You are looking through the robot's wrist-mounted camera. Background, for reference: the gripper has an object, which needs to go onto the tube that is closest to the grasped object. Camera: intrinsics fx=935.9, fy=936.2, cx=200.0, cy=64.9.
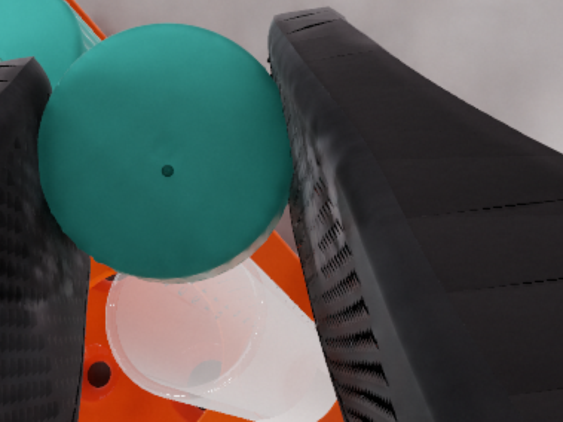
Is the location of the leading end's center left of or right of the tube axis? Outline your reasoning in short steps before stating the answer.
Leading end at (175, 163), tube at (184, 311)
Gap along the axis ≈ 13.3 mm
Pushed straight on, it lands at (211, 202)
Its miss has a component of 26.8 px right
Scale that way ≈ 9.54 px/mm
Offset = 26.8 / 9.54 = 2.8 mm
Answer: right
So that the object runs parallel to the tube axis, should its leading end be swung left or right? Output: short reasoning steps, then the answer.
Leading end at (175, 163)
10 mm back along its center line: (164, 146)
If it were straight, that would be at (141, 125)
The difference has a component of 21.8 px right
At about 11.83 px/mm, that's 21.8 / 11.83 = 1.8 mm
Its rear end leans asin(1.8 / 10) = 10° that way, so its leading end points left
Answer: right
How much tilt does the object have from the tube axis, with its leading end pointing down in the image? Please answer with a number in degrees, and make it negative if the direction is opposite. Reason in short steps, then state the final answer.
Leading end at (175, 163)
10 mm back along its center line: (164, 146)
If it were straight, that would be at (141, 125)
The difference has a component of 21.7 px down in the image
At about 11.63 px/mm, that's 21.7 / 11.63 = 1.9 mm
Its rear end leans asin(1.9 / 10) = 11° that way, so its leading end points up in the image
Answer: -11
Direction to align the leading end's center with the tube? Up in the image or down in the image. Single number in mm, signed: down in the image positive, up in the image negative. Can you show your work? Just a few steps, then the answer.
Leading end at (175, 163), tube at (184, 311)
Gap along the axis ≈ 13.3 mm
Pushed straight on, it lands at (211, 202)
Its miss has a component of 107.0 px up in the image
Scale that way ≈ 9.81 px/mm
Offset = 107.0 / 9.81 = 10.9 mm
Answer: 10.9
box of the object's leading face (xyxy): [59, 49, 293, 283]
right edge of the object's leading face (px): (294, 156)
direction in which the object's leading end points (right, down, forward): [0.07, 0.23, 0.97]
